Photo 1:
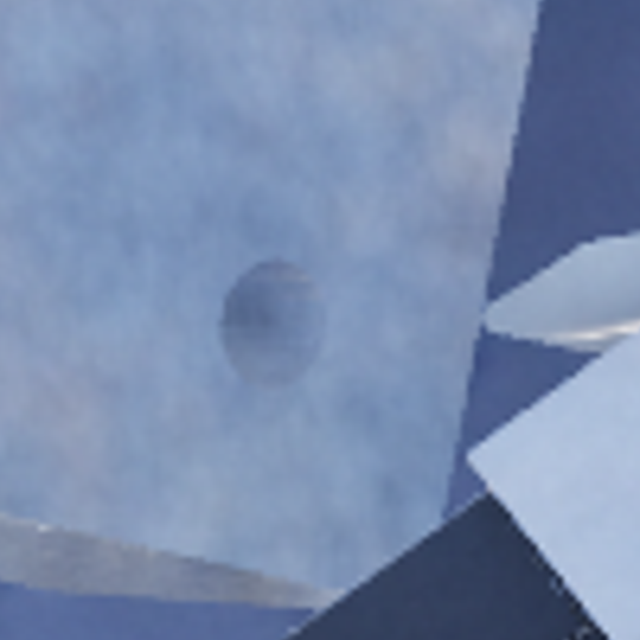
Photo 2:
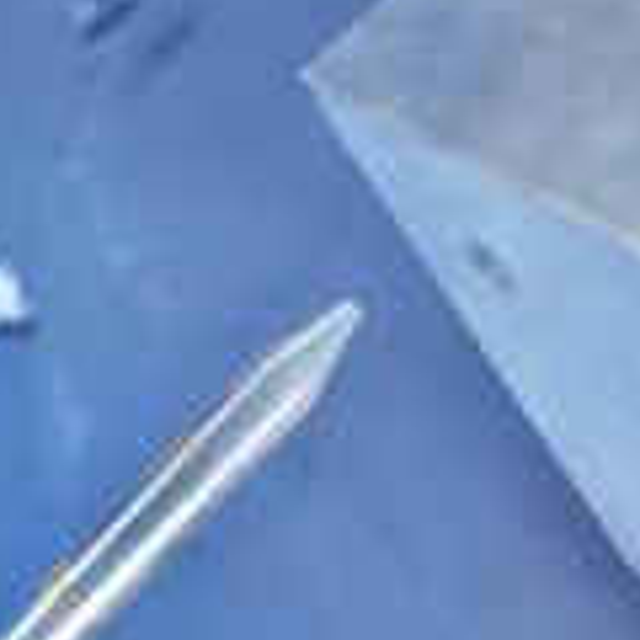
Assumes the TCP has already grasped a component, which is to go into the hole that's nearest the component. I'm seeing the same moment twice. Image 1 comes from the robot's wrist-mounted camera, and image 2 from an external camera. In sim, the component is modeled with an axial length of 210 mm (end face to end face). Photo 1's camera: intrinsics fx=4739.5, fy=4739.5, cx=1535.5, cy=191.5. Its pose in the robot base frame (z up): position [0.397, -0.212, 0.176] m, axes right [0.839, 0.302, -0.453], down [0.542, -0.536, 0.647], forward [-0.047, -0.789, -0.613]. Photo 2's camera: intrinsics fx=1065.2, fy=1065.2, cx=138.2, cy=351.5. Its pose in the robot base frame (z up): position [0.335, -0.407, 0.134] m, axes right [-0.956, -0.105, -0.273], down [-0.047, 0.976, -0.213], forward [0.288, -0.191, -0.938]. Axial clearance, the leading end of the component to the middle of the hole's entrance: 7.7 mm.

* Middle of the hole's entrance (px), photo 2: (479, 257)
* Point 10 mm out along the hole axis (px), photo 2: (372, 353)
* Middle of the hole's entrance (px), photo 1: (273, 324)
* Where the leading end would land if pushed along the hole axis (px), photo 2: (430, 237)
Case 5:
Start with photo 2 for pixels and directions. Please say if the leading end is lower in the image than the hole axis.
No
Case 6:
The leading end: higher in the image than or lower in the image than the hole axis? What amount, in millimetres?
Higher, 3.5 mm
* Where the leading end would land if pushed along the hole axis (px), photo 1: (396, 317)
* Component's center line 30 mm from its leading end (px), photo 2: (97, 572)
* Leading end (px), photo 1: (492, 317)
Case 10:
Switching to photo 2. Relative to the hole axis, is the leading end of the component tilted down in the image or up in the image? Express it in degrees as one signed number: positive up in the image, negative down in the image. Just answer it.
4.1
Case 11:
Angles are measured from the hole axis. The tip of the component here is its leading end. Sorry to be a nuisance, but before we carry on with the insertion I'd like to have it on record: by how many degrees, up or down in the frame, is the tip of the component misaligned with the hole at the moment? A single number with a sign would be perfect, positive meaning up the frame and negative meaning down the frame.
+4.1°
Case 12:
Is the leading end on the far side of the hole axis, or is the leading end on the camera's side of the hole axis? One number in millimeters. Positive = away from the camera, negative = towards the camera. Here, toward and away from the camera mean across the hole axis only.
7.2
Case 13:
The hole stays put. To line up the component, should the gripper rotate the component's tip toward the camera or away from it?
Rotate the tip 6.0° away from the camera.
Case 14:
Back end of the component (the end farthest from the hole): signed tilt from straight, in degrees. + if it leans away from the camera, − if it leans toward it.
6.0°
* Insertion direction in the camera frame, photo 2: [0.74, -0.67, -0.06]
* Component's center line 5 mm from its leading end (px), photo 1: (561, 307)
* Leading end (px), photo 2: (354, 304)
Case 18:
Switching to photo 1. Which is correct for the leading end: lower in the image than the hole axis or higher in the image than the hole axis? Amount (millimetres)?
Higher, 0.5 mm
